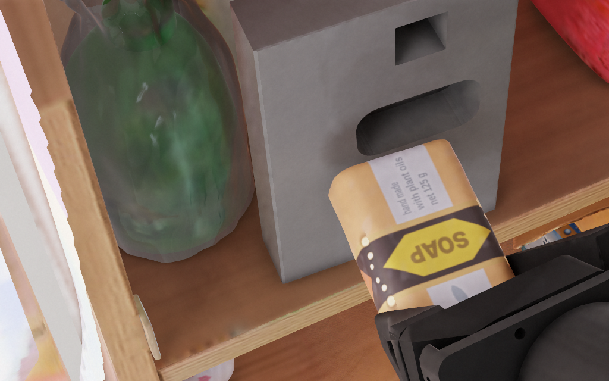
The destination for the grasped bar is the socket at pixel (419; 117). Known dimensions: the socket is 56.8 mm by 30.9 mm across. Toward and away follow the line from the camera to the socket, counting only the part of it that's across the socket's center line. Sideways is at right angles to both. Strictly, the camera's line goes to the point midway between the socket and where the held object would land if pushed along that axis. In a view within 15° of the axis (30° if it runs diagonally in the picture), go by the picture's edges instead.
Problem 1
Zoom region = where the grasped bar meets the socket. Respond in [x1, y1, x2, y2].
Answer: [190, 1, 570, 381]
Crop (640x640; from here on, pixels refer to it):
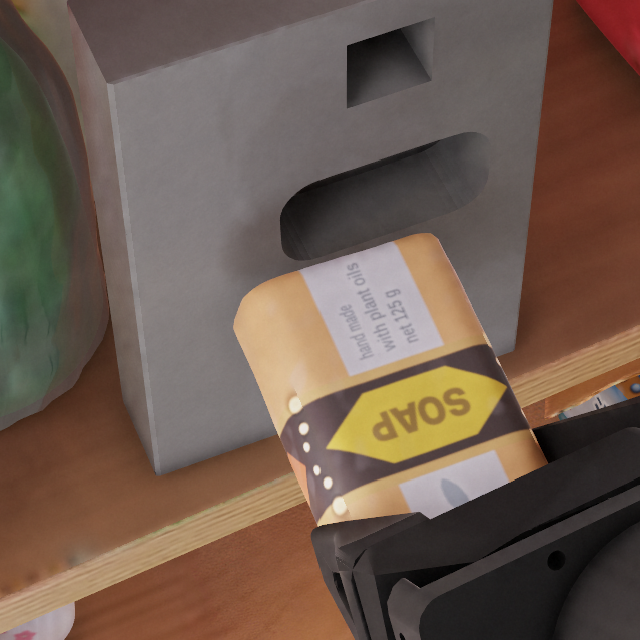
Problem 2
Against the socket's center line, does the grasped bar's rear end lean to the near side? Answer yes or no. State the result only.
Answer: No
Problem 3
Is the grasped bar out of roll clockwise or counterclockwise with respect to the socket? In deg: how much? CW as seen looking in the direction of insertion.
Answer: Clockwise, 6 deg
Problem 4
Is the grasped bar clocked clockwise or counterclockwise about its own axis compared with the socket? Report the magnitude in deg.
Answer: Clockwise, 6 deg
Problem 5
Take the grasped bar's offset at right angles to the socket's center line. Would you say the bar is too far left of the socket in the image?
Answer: Yes
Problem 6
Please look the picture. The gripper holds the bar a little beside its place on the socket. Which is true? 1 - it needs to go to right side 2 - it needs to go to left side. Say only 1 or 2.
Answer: 1
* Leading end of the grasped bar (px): [330, 272]
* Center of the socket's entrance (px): [386, 196]
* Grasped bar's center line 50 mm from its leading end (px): [414, 453]
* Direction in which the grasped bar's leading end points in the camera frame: [-0.38, -0.87, 0.32]
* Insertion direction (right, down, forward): [-0.36, -0.75, 0.56]
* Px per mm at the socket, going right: 4.0
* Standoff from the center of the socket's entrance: 14.1 mm
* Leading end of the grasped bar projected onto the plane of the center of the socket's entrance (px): [308, 230]
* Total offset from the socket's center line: 21.1 mm
